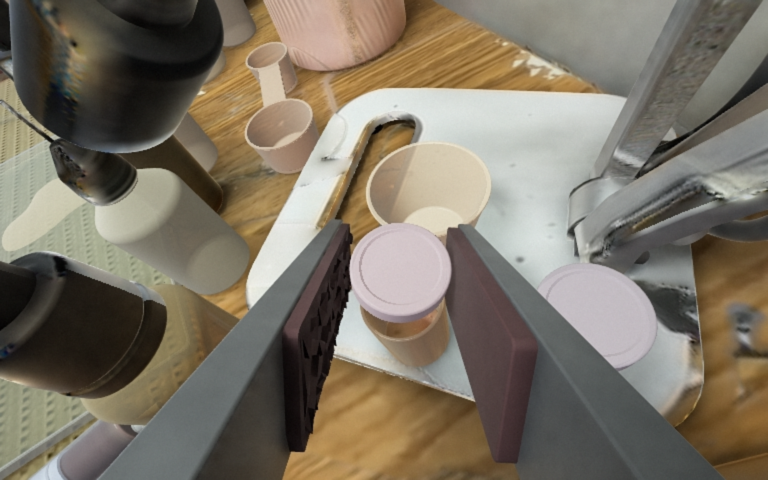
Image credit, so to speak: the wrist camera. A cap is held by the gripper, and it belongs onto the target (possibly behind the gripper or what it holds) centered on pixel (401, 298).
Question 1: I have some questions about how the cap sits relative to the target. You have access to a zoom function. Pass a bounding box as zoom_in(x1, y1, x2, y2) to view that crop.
zoom_in(270, 210, 480, 420)
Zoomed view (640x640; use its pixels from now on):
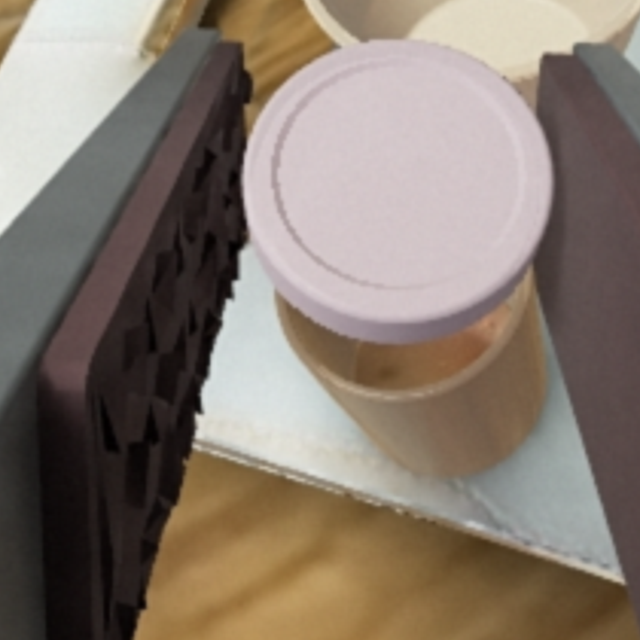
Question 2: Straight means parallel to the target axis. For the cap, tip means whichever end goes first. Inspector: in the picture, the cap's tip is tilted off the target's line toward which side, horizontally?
Left
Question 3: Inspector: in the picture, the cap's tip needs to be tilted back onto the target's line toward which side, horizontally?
Right
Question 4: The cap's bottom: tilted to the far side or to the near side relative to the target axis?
far side
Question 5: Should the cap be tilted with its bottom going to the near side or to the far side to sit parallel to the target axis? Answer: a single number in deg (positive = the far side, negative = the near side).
-6
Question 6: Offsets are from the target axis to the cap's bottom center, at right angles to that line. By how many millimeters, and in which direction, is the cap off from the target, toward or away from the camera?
4 mm away from the camera
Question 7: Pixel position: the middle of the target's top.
(399, 269)
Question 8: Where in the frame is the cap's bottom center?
(395, 198)
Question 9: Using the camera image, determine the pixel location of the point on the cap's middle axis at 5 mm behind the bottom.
(397, 172)
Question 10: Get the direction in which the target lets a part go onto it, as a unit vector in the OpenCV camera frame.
[0.20, 0.50, 0.84]
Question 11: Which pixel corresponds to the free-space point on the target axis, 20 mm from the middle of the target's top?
(352, 159)
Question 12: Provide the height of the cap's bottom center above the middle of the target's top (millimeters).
5 mm
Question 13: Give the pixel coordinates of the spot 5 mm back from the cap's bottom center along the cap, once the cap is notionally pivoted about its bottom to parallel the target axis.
(384, 170)
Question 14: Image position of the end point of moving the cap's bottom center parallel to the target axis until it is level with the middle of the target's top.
(404, 224)
